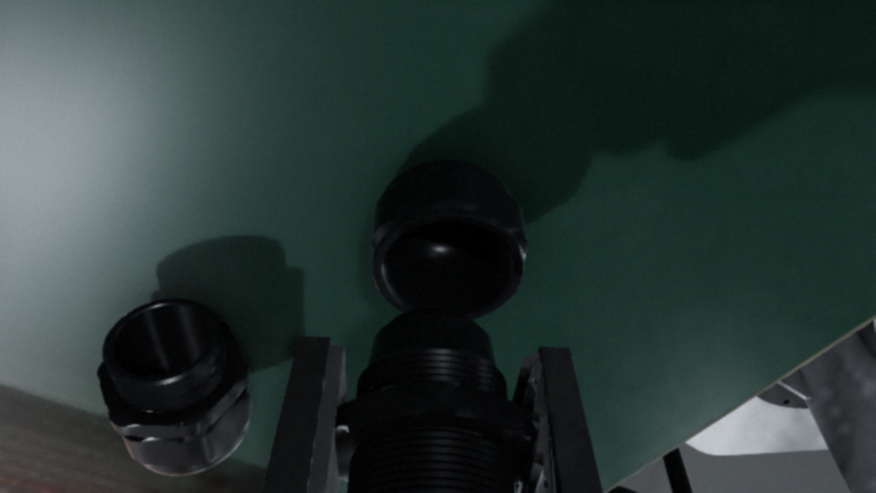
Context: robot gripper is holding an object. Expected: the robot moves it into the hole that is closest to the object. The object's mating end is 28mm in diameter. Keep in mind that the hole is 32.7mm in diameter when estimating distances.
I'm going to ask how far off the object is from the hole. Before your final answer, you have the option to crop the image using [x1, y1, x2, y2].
[140, 13, 620, 493]
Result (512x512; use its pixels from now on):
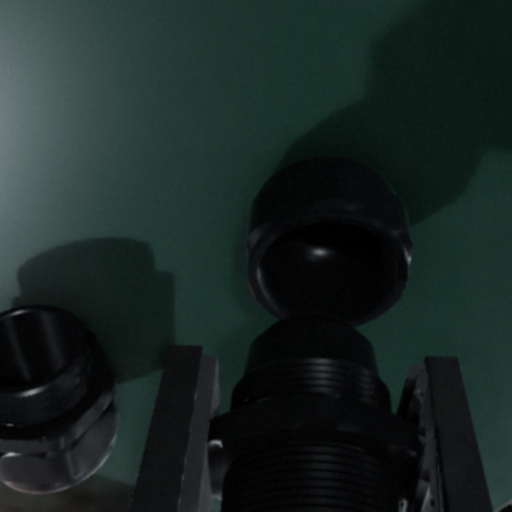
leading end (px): (311, 340)
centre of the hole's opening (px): (328, 277)
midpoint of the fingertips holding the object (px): (310, 398)
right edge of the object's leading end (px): (363, 339)
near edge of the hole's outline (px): (327, 222)
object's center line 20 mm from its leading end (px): (310, 423)
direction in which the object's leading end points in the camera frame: [0.00, -0.75, 0.66]
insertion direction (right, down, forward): [-0.01, -0.67, 0.74]
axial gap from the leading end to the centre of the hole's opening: 17.9 mm
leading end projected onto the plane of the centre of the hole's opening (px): (311, 282)
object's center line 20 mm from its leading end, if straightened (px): (312, 417)
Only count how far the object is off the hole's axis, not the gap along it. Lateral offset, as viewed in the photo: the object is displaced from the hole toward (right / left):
Left
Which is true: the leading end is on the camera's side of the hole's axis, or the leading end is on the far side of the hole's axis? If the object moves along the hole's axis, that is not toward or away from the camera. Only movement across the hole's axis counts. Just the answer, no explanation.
far side
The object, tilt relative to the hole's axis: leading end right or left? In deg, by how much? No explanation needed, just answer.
1 degree right
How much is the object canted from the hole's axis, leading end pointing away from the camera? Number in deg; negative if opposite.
-7
